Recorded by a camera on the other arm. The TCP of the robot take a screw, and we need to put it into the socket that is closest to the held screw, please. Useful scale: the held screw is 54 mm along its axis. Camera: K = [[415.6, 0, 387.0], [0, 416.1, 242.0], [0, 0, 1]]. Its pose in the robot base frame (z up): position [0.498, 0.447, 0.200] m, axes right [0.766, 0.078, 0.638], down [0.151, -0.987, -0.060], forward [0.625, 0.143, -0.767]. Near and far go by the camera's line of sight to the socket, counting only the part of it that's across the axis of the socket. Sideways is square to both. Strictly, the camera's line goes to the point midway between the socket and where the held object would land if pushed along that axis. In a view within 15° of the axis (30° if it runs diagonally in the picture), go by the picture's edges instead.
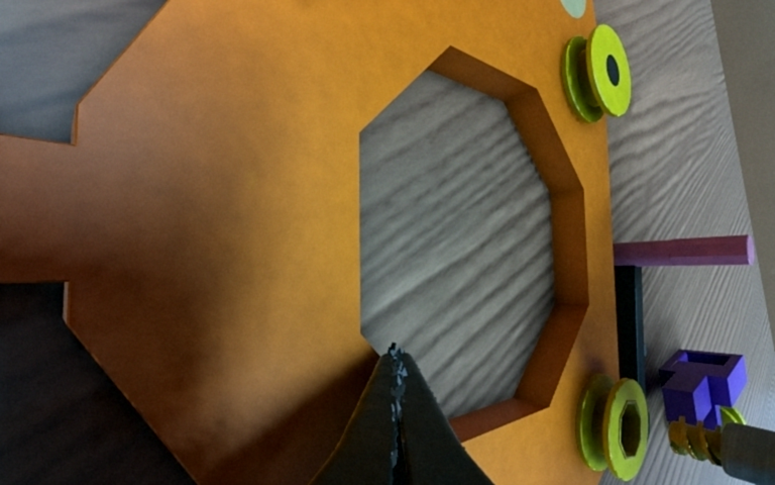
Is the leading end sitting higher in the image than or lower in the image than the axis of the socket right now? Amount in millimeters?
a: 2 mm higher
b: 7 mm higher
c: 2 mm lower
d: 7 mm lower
a
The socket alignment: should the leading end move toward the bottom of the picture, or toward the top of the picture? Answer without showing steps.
down
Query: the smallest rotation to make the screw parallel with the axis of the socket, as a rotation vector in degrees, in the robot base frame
[-1, 0, 0]
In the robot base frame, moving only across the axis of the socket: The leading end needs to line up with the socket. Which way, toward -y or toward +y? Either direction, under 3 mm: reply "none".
none
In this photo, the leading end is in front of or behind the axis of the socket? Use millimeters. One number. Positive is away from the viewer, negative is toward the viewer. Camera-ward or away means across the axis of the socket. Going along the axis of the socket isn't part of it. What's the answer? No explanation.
+2
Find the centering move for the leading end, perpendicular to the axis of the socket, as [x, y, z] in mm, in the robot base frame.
[-2.8, -1.5, 0.0]
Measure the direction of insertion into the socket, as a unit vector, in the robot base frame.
[0.00, 0.00, -1.00]
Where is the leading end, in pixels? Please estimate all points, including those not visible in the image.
[672, 433]
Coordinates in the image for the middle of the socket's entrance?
[631, 429]
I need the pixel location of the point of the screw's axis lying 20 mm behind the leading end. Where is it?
[749, 453]
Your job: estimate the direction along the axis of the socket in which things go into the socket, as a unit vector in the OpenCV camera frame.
[-0.64, 0.06, 0.77]
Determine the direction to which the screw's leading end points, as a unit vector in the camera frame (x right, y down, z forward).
[-0.63, 0.04, 0.77]
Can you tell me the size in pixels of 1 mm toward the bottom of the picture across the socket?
3.0
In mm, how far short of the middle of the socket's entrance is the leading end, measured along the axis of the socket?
12 mm
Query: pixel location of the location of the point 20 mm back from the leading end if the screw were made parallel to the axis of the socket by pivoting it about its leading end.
[749, 452]
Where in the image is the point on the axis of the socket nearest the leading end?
[669, 438]
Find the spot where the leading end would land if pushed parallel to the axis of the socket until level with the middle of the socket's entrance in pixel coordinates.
[634, 423]
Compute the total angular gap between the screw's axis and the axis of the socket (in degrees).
1 deg
